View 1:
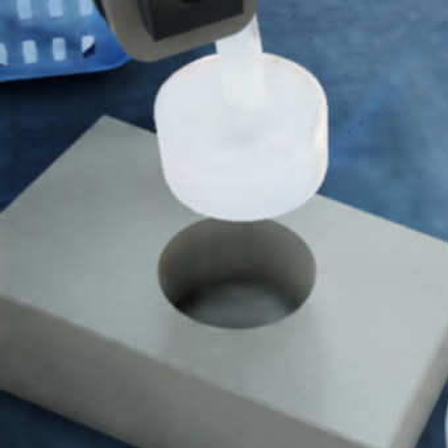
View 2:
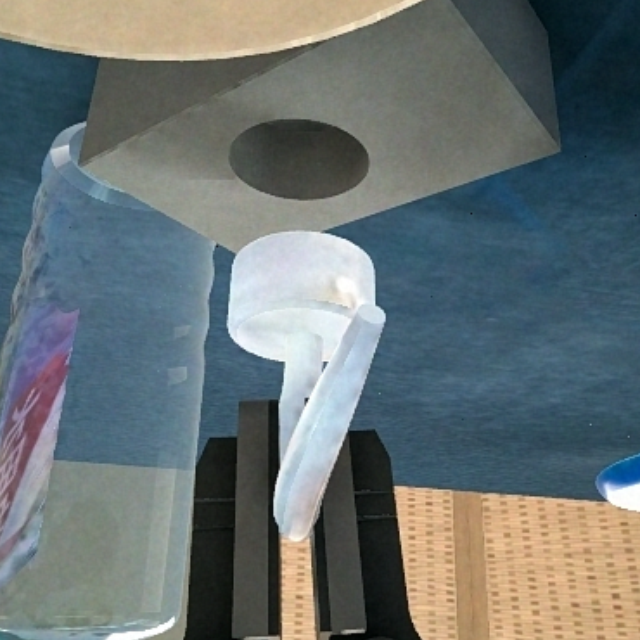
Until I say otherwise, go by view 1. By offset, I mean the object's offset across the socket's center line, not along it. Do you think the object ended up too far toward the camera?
No
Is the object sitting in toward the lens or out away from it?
out
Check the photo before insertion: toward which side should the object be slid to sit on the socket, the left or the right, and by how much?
The left, 2 mm
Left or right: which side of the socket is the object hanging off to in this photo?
right
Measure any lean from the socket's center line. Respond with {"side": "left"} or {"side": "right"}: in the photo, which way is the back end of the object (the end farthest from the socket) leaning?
{"side": "left"}
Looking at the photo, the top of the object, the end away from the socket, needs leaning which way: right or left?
right
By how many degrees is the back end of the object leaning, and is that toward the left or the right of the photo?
5°, toward the left.
